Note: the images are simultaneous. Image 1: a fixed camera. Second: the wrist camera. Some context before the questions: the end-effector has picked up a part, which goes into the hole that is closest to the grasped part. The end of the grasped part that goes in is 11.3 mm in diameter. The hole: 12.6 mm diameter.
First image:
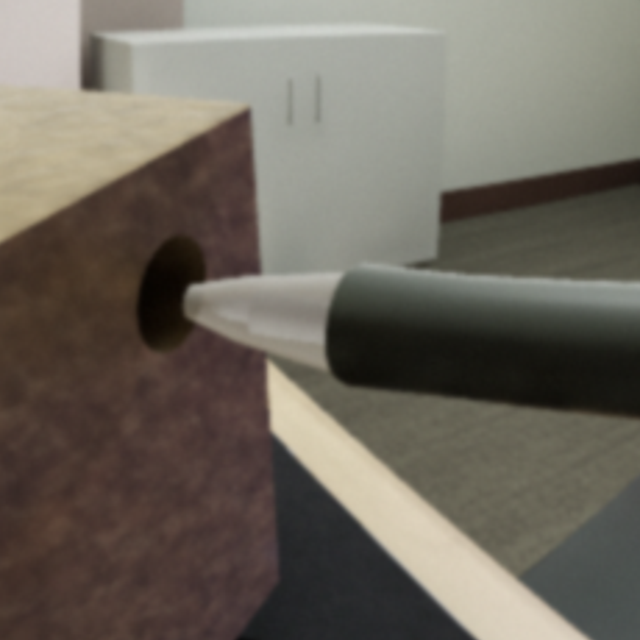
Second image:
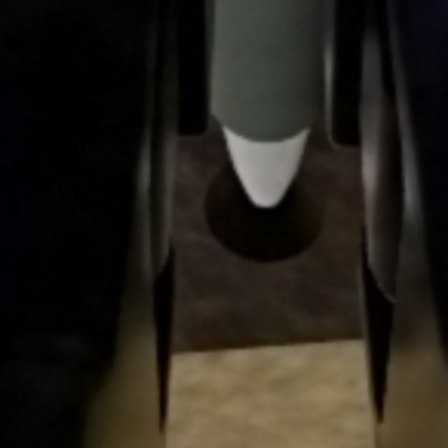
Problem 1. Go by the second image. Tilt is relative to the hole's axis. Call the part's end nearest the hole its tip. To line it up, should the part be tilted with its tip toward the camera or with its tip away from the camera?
Tilt it 4° with its tip toward the camera.
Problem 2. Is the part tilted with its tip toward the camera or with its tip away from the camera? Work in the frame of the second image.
It's tilted 4° with its tip away from the camera.
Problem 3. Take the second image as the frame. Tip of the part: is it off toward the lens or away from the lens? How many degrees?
Away from the lens, 4°
